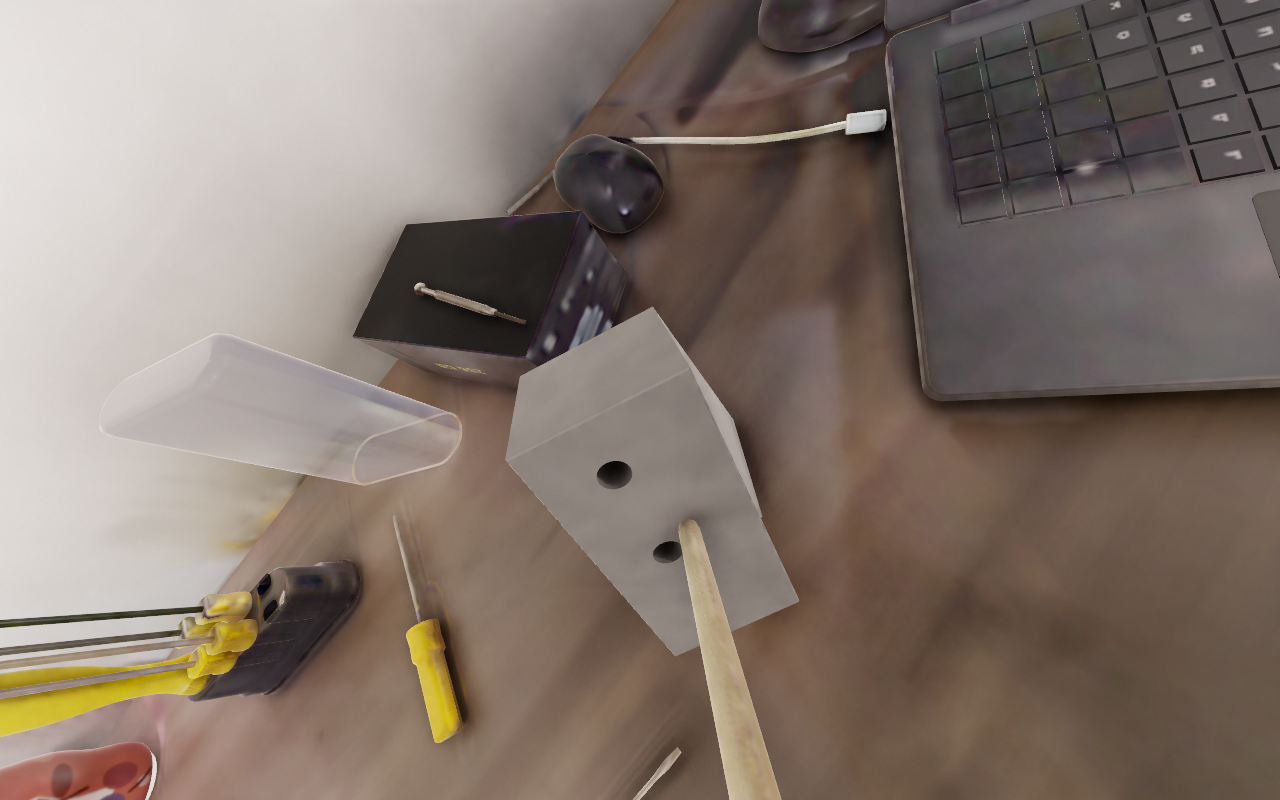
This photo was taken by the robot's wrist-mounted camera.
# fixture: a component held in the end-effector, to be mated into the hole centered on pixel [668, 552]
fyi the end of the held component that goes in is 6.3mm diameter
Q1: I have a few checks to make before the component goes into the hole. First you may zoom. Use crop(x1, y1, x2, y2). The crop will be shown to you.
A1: crop(590, 440, 780, 630)
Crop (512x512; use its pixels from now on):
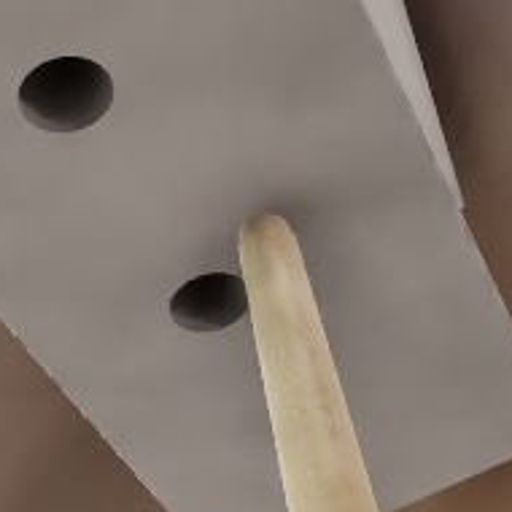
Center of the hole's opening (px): (210, 303)
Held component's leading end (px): (262, 225)
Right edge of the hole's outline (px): (251, 290)
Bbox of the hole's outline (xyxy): [169, 273, 251, 332]
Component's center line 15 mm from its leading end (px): (294, 358)
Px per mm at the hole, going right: 10.0
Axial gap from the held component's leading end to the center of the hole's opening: 0.5 mm
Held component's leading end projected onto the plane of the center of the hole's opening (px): (261, 221)

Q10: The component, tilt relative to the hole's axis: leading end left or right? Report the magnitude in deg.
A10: 4.2° right

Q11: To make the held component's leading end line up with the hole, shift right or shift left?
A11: Left

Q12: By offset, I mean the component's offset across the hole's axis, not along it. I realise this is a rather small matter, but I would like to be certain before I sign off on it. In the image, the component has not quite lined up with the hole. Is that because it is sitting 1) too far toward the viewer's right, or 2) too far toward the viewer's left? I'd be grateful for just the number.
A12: 1

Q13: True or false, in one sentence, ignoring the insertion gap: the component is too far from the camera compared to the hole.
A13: False, it is not too far from the camera.

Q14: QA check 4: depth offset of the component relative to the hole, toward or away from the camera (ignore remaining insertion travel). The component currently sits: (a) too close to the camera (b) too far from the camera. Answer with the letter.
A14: a
